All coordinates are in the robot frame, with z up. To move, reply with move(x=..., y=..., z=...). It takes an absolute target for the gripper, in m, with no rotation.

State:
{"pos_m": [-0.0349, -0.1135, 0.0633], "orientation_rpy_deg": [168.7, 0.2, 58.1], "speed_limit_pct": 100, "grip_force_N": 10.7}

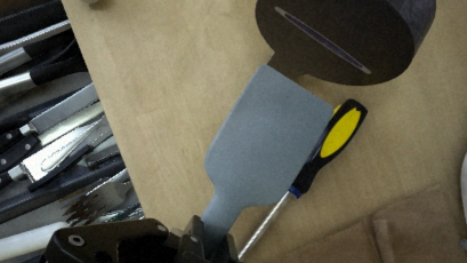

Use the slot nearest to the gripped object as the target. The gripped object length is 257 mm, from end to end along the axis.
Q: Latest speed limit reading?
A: 100%

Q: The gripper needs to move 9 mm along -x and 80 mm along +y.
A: move(x=-0.0439, y=-0.0335, z=0.0633)
